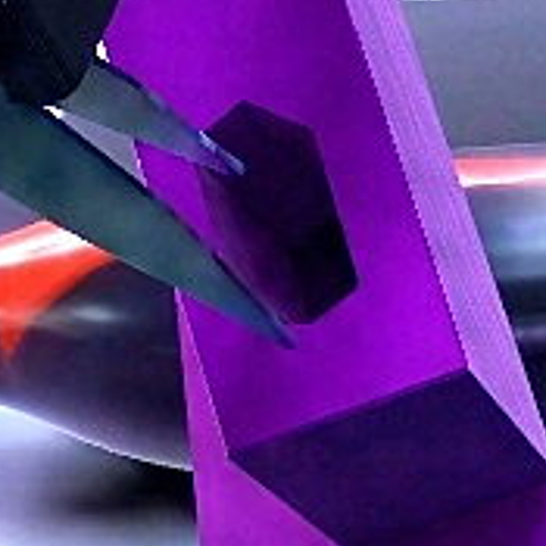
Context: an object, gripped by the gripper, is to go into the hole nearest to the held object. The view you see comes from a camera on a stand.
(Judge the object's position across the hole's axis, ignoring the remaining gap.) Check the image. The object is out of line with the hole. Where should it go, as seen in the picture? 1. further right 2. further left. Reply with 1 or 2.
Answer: 2
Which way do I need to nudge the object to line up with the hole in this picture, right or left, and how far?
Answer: Left, 1.9 mm
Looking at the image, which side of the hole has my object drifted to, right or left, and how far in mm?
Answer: Right, 1.9 mm
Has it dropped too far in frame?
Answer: Yes
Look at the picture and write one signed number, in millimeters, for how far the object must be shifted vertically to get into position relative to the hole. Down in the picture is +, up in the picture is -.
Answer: -6.0 mm
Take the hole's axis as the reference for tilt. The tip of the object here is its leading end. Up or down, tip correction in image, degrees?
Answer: Down 6°
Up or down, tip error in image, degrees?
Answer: Up 6°
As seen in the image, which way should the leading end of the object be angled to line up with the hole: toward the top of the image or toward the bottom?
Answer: bottom
